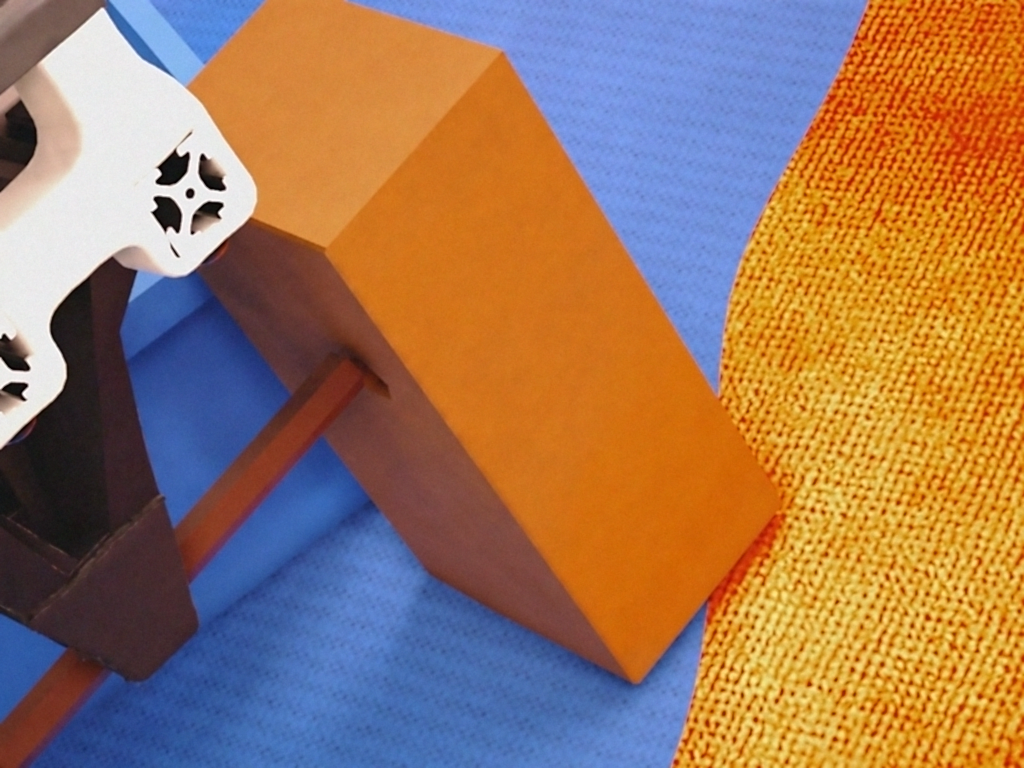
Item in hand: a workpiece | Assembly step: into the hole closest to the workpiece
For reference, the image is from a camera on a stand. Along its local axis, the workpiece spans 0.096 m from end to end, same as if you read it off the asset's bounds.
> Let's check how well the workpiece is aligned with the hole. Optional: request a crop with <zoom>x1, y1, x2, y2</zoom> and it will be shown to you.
<zoom>190, 260, 460, 530</zoom>
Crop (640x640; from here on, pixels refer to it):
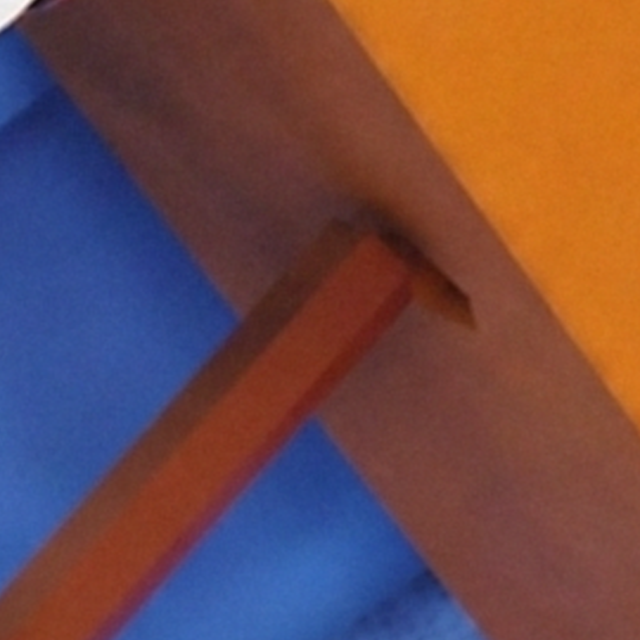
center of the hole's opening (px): (417, 273)
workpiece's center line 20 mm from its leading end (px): (164, 492)
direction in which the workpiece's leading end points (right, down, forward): [0.62, -0.72, 0.31]
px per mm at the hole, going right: 16.2
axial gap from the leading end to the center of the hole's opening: 2.3 mm
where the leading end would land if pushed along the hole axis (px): (400, 227)
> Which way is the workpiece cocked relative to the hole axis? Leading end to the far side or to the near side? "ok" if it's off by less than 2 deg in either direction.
ok
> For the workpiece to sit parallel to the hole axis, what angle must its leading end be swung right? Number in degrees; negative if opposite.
0
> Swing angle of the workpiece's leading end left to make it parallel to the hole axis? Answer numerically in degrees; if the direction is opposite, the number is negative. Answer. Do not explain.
0
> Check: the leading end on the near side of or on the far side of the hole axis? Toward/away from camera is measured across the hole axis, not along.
near side
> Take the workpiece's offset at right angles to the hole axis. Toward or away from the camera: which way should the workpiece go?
Away from the camera
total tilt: 1 deg
